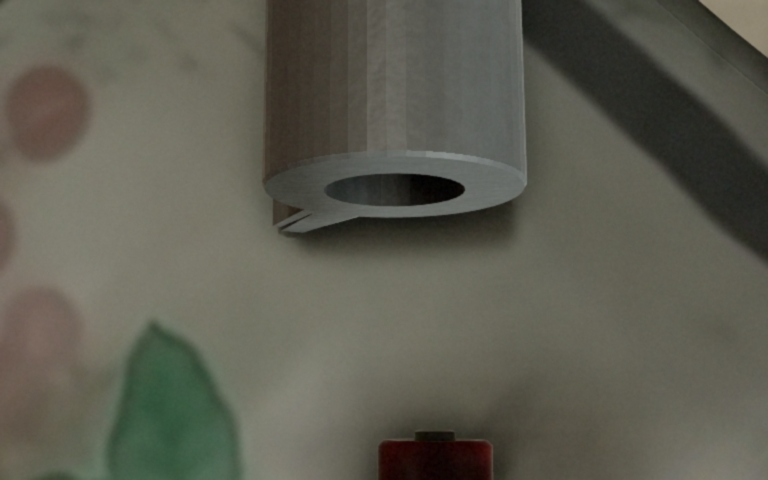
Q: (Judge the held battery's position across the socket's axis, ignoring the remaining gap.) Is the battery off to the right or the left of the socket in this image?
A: The right
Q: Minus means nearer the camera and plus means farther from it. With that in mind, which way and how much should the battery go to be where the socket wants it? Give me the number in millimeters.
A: -1.5 mm
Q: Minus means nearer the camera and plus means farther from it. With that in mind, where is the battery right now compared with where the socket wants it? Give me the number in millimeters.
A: +1.5 mm
